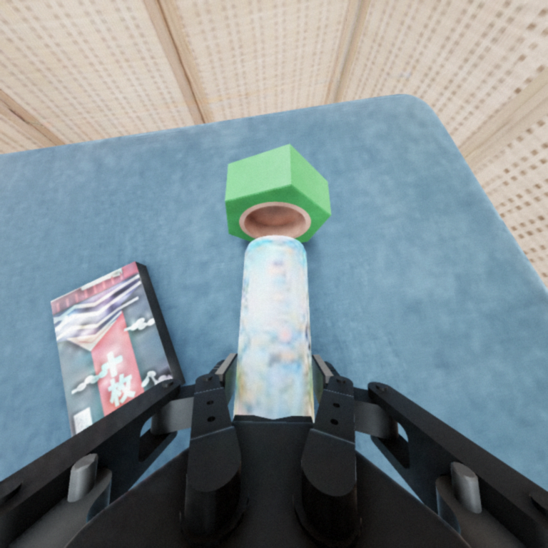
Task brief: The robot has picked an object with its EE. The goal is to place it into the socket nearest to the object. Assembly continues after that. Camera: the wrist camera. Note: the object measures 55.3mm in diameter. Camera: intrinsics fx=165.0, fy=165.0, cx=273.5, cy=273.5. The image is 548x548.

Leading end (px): [275, 249]
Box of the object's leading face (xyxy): [247, 234, 303, 259]
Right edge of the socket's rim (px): [305, 225]
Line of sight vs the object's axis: 64 degrees
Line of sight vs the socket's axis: 58 degrees
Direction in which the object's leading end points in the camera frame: [0.01, -0.96, 0.30]
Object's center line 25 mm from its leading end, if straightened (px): [275, 275]
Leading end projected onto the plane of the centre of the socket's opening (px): [275, 229]

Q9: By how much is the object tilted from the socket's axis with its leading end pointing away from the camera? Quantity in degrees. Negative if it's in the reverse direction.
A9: 2

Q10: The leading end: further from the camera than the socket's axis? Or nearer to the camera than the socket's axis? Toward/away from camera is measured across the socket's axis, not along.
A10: Further

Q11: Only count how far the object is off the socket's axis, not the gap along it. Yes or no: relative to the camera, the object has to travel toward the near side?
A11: Yes

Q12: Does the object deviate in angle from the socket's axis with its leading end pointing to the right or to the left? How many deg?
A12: 1 degree right

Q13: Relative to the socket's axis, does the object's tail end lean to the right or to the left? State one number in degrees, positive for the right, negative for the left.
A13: -1
